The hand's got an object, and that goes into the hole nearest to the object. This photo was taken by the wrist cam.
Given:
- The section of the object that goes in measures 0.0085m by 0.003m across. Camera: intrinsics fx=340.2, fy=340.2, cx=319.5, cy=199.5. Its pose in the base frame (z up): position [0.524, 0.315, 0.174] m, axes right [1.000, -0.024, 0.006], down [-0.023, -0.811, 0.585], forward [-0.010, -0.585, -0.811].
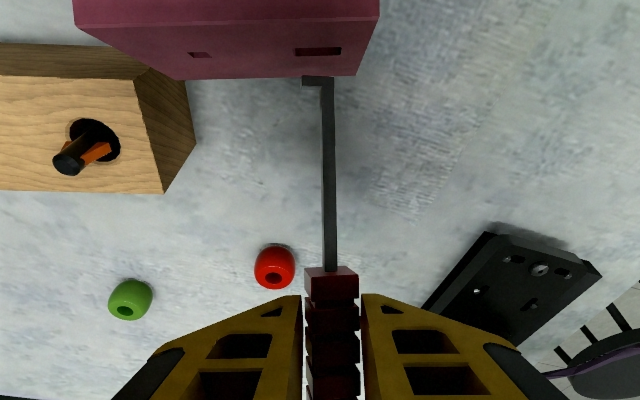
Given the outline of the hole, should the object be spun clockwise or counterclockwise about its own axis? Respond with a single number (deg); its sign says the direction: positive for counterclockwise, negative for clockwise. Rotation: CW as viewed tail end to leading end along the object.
11
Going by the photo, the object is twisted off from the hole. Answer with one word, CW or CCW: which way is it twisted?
CW
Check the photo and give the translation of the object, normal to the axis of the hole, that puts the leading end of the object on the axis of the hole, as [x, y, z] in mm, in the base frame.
[0.1, 0.0, 0.1]
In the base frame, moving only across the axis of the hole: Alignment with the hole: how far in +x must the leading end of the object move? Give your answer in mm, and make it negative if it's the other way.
0.1
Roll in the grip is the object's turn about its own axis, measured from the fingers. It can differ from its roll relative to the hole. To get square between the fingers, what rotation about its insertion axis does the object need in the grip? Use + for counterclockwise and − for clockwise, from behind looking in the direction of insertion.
12°
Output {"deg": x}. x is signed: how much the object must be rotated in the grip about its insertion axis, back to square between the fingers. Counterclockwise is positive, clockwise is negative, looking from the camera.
{"deg": 12}
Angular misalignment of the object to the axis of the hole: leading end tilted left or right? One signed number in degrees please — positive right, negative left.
0
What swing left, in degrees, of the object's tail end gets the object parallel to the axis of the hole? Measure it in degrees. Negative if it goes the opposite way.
0
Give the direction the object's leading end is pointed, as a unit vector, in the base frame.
[0.01, 0.81, -0.58]
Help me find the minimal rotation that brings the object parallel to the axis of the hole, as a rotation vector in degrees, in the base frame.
[7, 0, 0]
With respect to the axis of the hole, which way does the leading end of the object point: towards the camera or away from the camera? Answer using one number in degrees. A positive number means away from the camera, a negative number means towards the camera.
7
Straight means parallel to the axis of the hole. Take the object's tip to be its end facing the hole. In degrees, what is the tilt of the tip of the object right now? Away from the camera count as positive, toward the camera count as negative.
+7°
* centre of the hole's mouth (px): [316, 51]
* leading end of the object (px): [317, 77]
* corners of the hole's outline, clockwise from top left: [291, 48], [341, 46], [340, 55], [293, 56]
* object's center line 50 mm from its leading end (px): [320, 271]
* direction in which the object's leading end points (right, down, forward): [-0.02, -1.00, 0.00]
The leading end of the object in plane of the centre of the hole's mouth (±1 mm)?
no
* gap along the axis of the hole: 6.3 mm
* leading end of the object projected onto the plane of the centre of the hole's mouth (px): [316, 52]
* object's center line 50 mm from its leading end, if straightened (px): [321, 265]
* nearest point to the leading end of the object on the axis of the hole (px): [317, 77]
